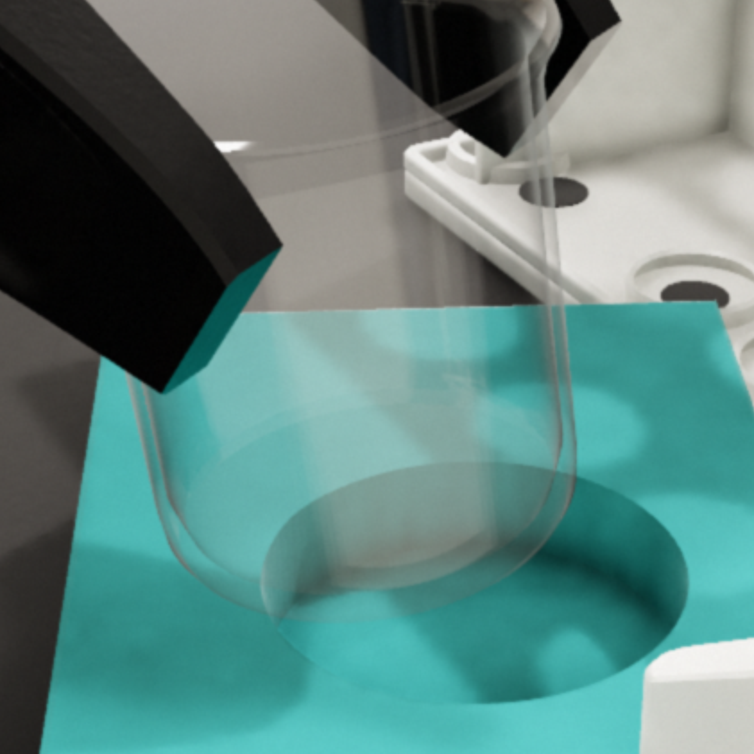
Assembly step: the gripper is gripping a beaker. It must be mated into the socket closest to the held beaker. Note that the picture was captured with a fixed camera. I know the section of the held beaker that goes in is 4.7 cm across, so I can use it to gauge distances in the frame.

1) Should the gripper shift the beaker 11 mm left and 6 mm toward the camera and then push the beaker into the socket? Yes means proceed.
No. That move goes the wrong way. Swing the beaker's upper end 6 degrees right, pivoting on its leading end. Move the beaker 11 mm right and 6 mm toward the camera. Then slide it straight in.

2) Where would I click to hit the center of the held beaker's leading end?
(372, 505)

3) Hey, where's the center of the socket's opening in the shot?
(474, 572)

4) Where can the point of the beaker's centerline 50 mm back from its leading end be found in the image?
(306, 87)

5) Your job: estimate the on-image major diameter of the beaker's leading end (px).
405 px

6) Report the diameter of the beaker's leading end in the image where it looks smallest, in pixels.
221 px

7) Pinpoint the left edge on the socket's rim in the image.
(258, 575)

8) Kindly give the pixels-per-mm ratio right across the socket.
8.9

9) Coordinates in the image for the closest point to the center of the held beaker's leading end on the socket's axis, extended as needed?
(474, 531)

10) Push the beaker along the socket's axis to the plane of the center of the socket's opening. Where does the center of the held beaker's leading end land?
(373, 545)

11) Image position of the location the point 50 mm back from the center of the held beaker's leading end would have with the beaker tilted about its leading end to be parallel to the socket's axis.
(360, 81)

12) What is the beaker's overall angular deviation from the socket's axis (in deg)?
6 degrees
